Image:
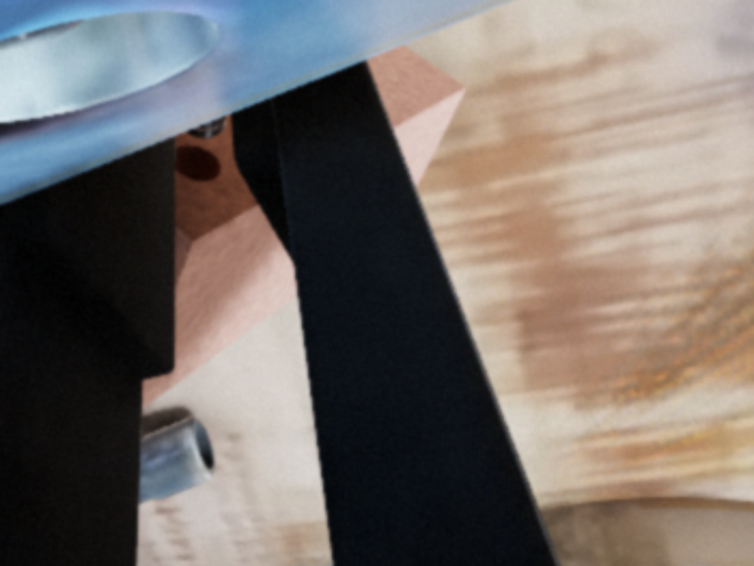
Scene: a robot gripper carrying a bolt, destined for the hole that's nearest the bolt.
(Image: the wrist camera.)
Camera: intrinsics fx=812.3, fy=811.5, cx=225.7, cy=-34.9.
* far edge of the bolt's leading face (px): [207, 113]
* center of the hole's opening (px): [195, 162]
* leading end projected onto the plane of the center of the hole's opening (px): [198, 141]
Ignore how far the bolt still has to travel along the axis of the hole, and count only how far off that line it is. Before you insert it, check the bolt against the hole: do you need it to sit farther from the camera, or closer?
Closer
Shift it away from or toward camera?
Toward
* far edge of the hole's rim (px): [201, 147]
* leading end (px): [202, 127]
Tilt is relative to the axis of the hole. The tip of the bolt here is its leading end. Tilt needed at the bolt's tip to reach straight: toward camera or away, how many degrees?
Toward, 6°
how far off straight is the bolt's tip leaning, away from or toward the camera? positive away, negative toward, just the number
+6°
